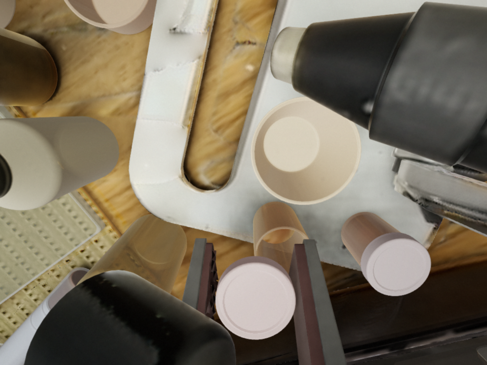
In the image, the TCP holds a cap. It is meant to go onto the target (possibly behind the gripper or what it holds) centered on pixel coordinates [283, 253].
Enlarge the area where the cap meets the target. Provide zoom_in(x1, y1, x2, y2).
zoom_in(150, 155, 360, 365)
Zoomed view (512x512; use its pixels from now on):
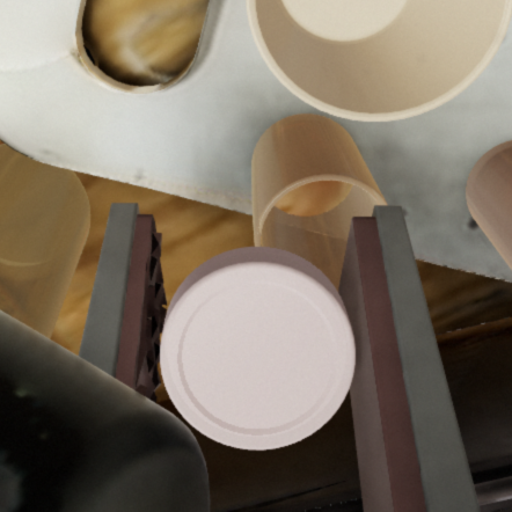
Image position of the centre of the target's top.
(325, 241)
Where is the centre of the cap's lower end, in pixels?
(256, 336)
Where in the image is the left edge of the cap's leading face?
(164, 351)
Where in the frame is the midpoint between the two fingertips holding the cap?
(254, 252)
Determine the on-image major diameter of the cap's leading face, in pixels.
186 px
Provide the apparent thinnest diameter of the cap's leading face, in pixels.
178 px
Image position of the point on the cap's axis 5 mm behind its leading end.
(256, 355)
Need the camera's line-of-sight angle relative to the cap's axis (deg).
26°
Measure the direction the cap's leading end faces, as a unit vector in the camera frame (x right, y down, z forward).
[0.02, -0.08, 1.00]
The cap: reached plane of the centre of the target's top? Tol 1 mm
no
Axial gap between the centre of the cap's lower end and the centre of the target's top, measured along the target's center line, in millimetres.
18 mm
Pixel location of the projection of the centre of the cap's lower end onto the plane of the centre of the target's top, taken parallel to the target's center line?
(251, 263)
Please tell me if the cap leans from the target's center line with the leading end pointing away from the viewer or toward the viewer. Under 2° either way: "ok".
away
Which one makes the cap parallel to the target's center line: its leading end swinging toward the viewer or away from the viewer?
toward
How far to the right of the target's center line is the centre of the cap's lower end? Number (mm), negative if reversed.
-12
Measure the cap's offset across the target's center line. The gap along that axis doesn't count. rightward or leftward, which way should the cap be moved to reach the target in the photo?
rightward
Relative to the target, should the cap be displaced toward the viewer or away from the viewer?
Toward the viewer
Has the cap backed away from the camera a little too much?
Yes
